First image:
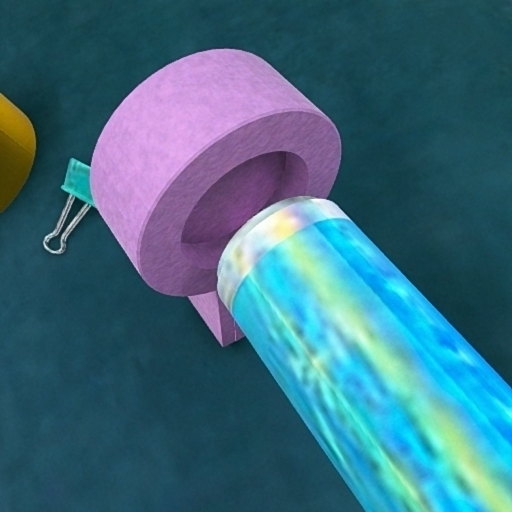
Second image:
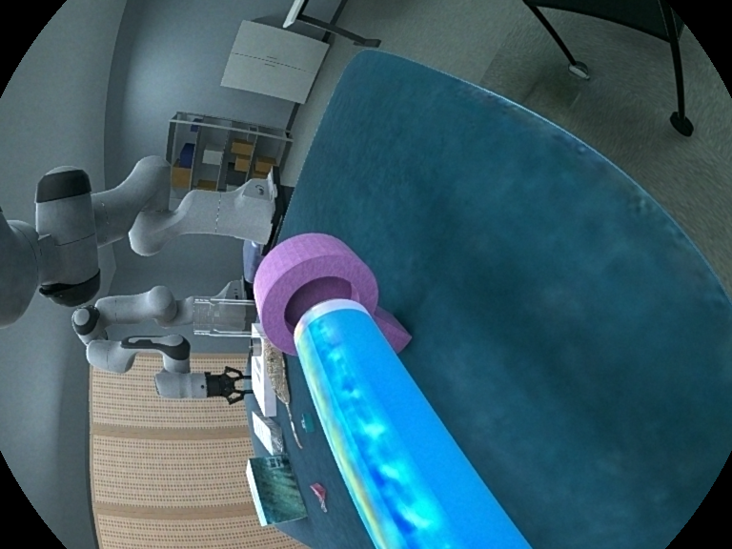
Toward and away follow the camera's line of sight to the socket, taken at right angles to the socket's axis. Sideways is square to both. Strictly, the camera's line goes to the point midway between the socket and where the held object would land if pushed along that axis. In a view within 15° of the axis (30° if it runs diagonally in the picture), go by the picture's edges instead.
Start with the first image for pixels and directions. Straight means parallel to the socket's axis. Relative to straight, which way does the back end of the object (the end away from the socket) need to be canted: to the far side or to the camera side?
Far side
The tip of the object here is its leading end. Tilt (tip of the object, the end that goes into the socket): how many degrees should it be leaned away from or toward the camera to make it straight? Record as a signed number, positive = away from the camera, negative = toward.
-3.3°
